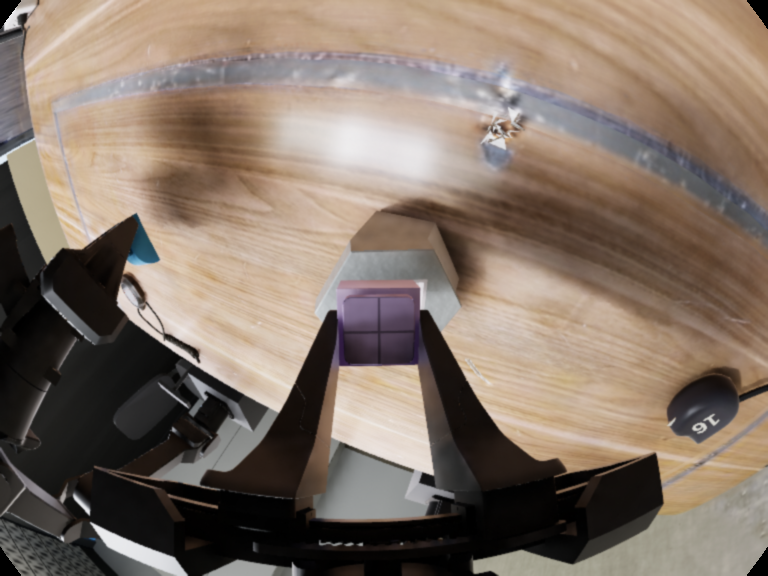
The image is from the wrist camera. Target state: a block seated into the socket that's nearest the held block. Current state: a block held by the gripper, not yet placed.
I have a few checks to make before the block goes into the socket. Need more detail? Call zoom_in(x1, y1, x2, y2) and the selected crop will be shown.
zoom_in(260, 170, 520, 430)
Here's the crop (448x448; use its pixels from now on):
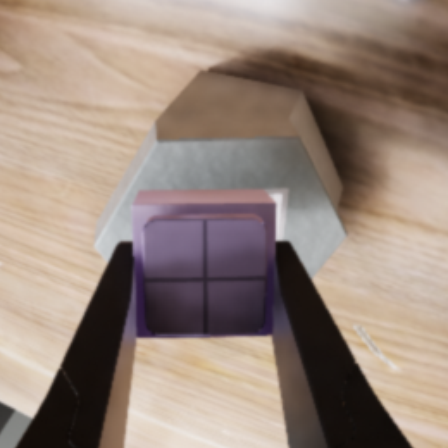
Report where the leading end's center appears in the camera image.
(201, 250)
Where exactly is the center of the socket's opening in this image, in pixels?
(225, 242)
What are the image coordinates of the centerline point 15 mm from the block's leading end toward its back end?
(204, 267)
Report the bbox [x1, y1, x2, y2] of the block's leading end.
[138, 188, 264, 308]
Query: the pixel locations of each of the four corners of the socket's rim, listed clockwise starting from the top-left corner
(170, 197), (282, 193), (272, 280), (172, 286)
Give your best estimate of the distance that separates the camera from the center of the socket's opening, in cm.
17.5 cm
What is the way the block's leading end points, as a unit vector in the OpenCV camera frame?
[-0.05, -0.18, 0.98]
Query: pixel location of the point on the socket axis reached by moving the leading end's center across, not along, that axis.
(238, 300)
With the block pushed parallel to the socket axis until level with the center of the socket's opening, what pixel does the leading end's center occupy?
(192, 195)
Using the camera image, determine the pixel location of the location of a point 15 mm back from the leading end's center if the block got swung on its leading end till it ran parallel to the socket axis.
(208, 288)
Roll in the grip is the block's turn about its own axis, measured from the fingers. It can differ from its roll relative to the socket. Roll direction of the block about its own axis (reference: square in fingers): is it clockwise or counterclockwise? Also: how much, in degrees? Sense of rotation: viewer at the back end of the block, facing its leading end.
0 deg
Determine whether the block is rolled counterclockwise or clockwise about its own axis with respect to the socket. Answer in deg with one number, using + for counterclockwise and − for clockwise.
0
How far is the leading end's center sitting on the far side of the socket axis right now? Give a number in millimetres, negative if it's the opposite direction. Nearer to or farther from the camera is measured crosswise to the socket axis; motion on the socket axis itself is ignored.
-19
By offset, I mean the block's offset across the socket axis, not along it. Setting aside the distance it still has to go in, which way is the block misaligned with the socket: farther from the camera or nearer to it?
Nearer
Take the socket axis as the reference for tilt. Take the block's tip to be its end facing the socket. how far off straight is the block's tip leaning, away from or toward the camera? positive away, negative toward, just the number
+21°
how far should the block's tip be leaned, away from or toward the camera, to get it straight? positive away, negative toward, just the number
-21°
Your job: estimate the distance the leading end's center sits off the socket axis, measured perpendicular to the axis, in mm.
21
